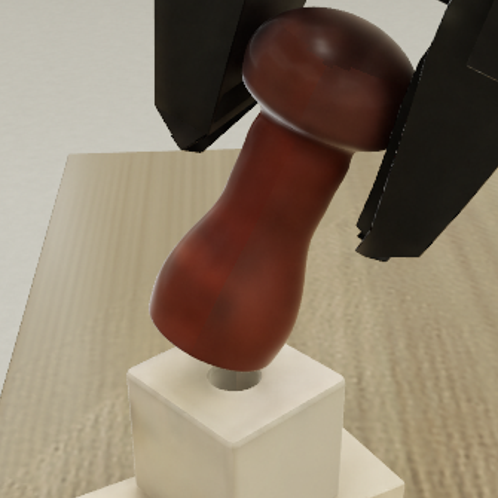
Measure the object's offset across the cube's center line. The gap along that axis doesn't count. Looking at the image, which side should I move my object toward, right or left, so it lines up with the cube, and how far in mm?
Right, 4.3 mm

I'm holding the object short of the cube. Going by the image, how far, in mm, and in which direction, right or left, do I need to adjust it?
4.3 mm, right

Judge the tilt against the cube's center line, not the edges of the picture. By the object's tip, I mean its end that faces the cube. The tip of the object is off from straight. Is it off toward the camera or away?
toward

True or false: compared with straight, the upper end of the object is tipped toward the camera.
False

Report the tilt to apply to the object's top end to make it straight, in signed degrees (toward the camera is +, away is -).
+2.7°

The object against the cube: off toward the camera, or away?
toward the camera

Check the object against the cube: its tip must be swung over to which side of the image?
Right

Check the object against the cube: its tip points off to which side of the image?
Left
